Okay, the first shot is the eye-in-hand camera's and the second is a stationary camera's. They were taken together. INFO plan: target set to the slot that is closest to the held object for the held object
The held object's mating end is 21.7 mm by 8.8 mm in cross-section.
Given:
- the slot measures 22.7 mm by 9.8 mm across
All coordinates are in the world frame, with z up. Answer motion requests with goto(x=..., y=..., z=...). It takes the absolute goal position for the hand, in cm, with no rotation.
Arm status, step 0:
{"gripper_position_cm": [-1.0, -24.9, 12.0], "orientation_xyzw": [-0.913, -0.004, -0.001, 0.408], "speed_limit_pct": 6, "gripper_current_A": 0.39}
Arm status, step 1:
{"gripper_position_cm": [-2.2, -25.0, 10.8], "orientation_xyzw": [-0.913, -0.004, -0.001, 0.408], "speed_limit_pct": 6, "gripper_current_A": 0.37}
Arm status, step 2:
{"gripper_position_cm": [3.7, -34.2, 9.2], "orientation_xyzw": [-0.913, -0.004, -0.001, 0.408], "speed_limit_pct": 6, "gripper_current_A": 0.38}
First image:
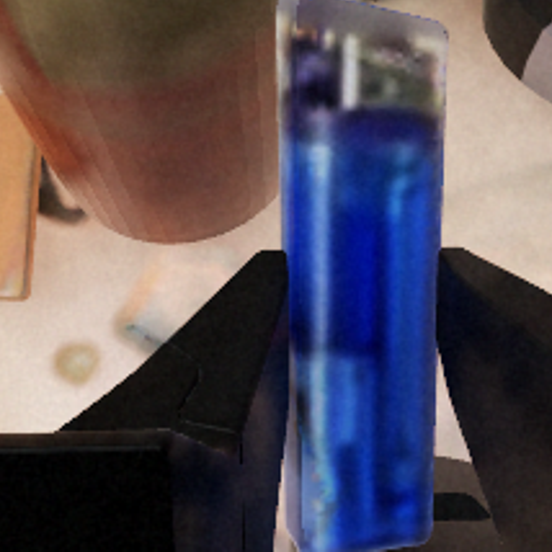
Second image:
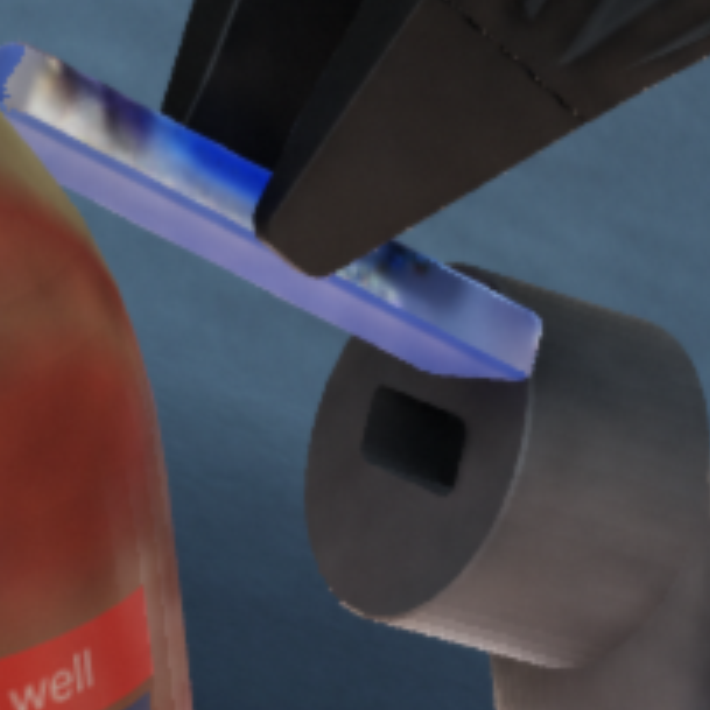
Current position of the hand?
[3.7, -34.2, 9.2]
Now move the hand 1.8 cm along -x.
goto(x=1.9, y=-34.2, z=9.2)
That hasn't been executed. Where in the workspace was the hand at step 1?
[-2.2, -25.0, 10.8]
